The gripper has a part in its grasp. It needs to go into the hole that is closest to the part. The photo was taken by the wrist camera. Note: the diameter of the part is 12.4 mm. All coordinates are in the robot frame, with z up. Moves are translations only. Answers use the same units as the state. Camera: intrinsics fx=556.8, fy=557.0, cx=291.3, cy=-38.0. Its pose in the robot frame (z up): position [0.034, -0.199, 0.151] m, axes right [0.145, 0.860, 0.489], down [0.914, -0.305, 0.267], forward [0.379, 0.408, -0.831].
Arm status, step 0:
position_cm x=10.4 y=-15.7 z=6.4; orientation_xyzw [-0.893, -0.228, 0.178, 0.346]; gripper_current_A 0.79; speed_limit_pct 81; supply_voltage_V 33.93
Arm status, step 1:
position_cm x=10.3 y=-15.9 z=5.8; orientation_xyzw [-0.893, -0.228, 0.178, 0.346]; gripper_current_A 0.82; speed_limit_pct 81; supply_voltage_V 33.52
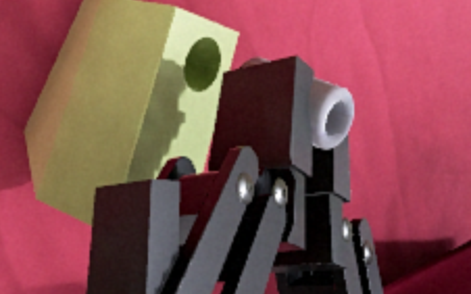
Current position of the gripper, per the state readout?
x=10.3 y=-15.9 z=5.8

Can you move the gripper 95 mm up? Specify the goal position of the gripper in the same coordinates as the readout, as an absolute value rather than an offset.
x=10.3 y=-15.9 z=15.3
